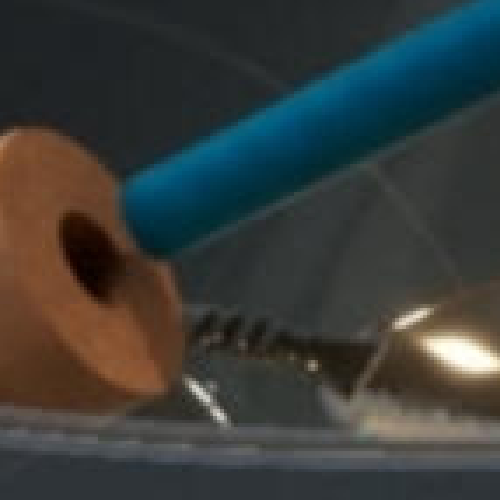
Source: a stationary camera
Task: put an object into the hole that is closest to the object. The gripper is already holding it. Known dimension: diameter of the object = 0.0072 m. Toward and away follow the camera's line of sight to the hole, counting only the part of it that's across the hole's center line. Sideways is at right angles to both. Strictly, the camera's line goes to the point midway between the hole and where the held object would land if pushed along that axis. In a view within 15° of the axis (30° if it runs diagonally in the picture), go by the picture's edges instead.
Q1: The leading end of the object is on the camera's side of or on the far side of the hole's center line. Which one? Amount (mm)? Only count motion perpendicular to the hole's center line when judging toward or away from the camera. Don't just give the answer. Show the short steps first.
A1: Leading end at [140, 225], hole at [95, 260]
Gap along the axis ≈ 2.2 mm
Pushed straight in, it lands at [119, 237]
Its miss has a component of 32.3 px away from the camera
Scale that way ≈ 5.7 px/mm
Offset = 32.3 / 5.7 = 5.7 mm
Final answer: 5.7 mm to the far side
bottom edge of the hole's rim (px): [122, 308]
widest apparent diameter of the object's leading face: 90 px
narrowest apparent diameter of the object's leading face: 39 px
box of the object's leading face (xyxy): [113, 184, 167, 266]
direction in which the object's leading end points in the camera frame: [-0.85, 0.33, 0.41]
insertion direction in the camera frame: [-0.83, 0.37, 0.42]
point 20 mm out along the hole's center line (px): [298, 146]
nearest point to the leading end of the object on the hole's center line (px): [116, 248]
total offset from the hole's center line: 5.7 mm
